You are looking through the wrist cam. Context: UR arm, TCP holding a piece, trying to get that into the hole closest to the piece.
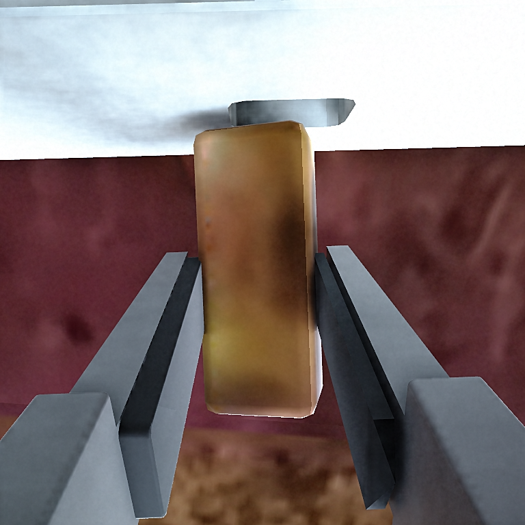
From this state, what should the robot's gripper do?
Turn the piece 14.1 degrees clockwise, as seen from its tail end. Shift the piece 0.70 cm to the right and 0.06 cm further from the camera. Then slide it straight in.
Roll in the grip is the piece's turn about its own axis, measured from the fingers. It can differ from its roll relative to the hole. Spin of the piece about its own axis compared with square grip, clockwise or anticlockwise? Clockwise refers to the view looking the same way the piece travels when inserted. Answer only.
Anticlockwise
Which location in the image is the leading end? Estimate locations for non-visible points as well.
[254, 131]
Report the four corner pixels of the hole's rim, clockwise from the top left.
[226, 101], [360, 97], [341, 126], [232, 129]
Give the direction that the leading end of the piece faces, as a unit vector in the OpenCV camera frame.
[-0.04, -1.00, -0.03]
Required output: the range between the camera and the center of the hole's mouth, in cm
8.8 cm
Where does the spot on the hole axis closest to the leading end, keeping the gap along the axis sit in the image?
[290, 130]
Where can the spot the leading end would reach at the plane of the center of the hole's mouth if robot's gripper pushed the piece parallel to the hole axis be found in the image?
[253, 115]
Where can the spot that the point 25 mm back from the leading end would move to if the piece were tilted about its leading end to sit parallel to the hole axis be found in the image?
[258, 260]
